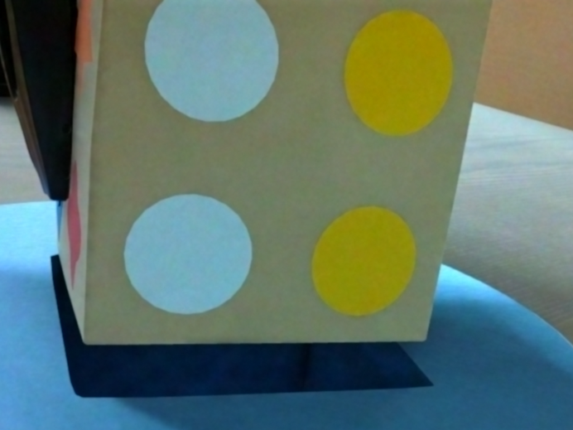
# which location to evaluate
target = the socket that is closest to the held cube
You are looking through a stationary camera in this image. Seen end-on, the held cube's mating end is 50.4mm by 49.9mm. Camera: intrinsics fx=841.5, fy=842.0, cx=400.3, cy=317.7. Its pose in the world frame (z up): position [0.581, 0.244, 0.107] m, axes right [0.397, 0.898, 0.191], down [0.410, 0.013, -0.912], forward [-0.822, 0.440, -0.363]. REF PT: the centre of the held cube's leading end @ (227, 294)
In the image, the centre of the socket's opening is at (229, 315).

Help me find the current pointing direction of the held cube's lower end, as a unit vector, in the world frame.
[0.08, 0.01, -1.00]
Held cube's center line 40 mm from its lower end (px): (252, 33)
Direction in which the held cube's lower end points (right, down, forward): [-0.15, 0.94, 0.30]
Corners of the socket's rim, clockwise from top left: (48, 252), (326, 264), (440, 389), (70, 399)
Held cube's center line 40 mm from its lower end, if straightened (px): (260, 36)
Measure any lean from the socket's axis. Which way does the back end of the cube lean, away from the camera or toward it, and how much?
Away from the camera, 4 degrees.
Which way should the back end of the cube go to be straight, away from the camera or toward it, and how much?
Toward the camera, 4 degrees.
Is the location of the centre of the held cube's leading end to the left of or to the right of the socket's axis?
Left
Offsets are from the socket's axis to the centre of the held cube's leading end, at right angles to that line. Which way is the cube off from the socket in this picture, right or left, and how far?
Left, 1 mm
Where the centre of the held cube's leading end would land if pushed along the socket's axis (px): (225, 307)
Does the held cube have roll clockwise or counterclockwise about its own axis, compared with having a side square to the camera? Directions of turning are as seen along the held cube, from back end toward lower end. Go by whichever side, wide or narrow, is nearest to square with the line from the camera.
Counterclockwise
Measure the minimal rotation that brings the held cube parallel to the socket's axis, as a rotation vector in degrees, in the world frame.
[0, 5, 0]
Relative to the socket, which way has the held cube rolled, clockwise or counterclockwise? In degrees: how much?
Counterclockwise, 1°
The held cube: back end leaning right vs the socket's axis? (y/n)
No
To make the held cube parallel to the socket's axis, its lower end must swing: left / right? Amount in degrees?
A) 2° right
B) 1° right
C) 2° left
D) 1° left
C
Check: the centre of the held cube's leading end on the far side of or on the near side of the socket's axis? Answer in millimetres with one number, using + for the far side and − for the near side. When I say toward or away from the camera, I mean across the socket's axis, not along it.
3
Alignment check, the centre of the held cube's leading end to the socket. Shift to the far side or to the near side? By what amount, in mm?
Near side, 3 mm
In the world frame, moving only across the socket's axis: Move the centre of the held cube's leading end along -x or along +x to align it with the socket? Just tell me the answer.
+x
